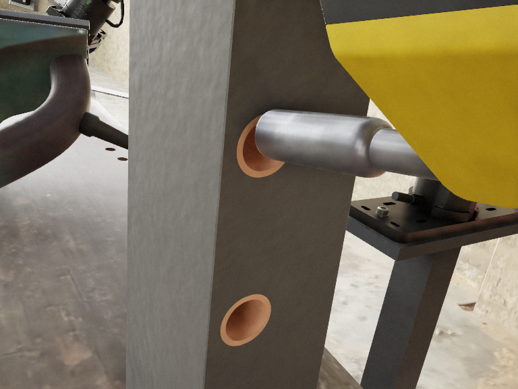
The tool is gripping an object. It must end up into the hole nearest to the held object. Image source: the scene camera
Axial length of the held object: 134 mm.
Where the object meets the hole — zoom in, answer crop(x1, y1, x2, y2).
crop(180, 30, 400, 250)
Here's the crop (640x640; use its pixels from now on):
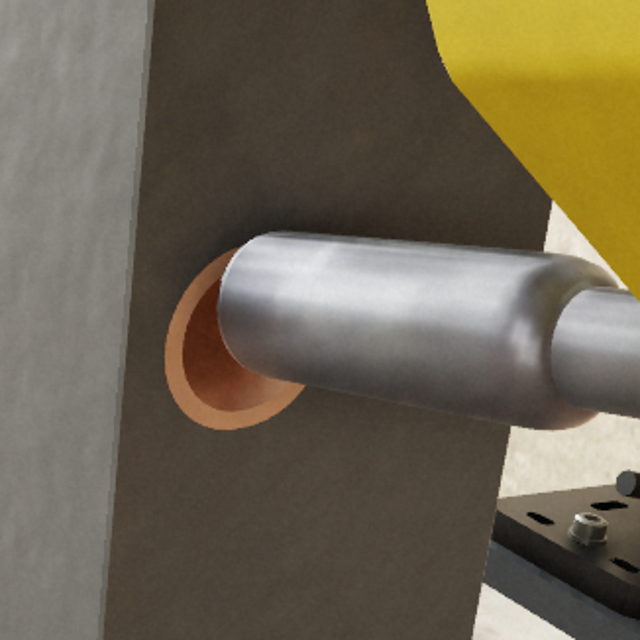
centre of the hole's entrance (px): [250, 337]
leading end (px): [270, 303]
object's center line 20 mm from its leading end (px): [417, 323]
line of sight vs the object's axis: 39 deg
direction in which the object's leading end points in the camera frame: [-0.61, -0.17, 0.77]
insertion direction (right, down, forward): [-0.58, -0.38, 0.73]
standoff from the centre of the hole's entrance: 2 mm
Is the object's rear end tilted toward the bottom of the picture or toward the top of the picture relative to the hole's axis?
up
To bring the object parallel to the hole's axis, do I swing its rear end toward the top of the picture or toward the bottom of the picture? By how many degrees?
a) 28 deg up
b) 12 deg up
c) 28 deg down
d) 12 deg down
d
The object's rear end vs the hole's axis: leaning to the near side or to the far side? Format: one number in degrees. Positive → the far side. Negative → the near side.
-4
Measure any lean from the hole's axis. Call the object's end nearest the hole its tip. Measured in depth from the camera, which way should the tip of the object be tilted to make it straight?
Toward the camera
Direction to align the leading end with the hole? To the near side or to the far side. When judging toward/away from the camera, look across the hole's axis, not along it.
far side
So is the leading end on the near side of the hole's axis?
yes
